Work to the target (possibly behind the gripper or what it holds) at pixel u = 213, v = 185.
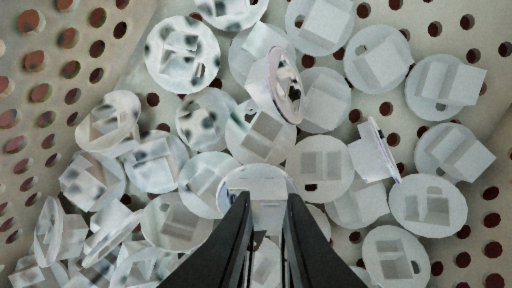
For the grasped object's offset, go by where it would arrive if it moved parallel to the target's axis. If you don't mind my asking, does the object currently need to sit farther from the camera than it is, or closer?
farther
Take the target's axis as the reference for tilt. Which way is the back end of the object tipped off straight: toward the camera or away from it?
The back end is tipped away from the camera.
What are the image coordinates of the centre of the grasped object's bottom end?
(257, 196)
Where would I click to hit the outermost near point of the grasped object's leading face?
(265, 161)
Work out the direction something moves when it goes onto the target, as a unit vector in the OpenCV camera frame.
[-0.02, -0.14, 0.99]
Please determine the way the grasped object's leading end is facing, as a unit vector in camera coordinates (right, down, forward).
[-0.01, -0.42, 0.91]
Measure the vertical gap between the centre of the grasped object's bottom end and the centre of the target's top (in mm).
16
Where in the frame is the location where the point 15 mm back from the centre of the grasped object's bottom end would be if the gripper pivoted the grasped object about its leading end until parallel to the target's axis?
(258, 210)
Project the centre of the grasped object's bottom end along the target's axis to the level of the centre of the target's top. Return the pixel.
(256, 184)
